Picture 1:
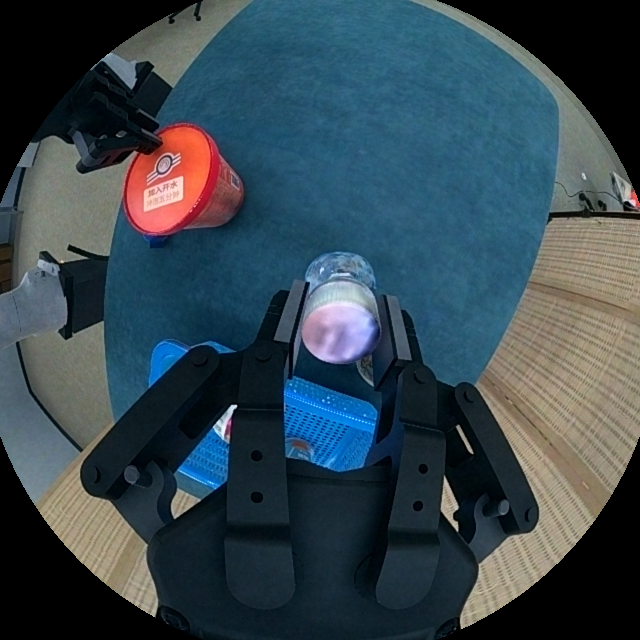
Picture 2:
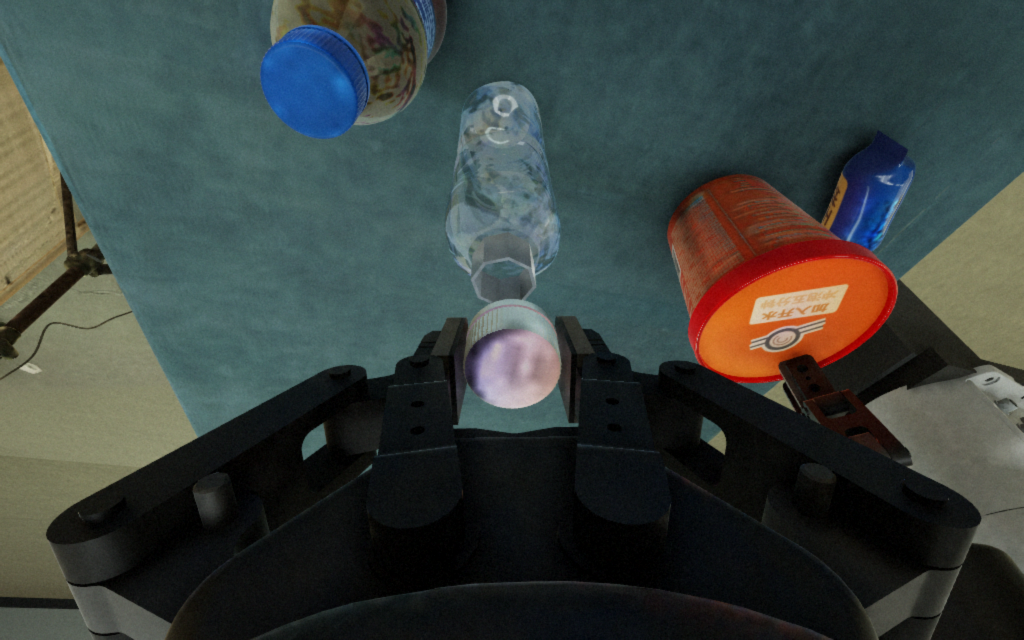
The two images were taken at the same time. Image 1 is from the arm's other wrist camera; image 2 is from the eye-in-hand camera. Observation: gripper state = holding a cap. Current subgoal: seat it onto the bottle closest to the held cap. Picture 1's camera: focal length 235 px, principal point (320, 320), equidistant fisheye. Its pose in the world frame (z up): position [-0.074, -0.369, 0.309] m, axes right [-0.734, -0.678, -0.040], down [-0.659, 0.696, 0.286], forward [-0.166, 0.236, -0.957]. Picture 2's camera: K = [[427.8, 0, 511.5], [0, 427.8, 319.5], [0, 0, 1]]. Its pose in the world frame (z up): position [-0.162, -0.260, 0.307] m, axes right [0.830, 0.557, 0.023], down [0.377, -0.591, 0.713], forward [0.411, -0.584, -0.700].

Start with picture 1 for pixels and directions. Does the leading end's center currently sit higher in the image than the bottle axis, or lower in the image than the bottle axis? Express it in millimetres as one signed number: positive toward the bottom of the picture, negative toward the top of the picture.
-1

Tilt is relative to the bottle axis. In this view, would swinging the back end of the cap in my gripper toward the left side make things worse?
Yes

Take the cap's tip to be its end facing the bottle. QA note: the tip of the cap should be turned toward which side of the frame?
Left

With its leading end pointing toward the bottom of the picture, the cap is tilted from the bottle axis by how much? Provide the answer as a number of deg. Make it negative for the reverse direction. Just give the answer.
-18.1

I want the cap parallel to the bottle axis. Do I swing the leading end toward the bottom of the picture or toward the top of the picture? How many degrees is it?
Down, 18.1 degrees

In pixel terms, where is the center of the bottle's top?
(343, 297)

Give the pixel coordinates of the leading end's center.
(341, 309)

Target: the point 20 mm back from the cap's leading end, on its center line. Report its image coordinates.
(341, 336)

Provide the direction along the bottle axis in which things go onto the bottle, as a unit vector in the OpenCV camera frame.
[0.04, -0.29, 0.96]

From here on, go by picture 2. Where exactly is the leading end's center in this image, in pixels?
(511, 339)

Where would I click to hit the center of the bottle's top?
(503, 283)

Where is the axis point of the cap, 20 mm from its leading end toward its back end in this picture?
(512, 371)

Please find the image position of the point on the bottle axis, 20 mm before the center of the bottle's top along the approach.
(504, 318)

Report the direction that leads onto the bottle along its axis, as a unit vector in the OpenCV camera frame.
[-0.02, -0.71, 0.70]

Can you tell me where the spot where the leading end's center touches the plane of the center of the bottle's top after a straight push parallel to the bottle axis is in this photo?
(510, 283)

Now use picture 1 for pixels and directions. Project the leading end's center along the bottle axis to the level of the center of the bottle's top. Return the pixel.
(338, 296)

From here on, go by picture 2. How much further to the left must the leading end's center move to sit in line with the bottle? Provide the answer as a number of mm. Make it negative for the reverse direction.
+3

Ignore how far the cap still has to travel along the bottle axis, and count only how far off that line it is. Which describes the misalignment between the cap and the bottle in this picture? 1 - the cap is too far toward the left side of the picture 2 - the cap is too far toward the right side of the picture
2
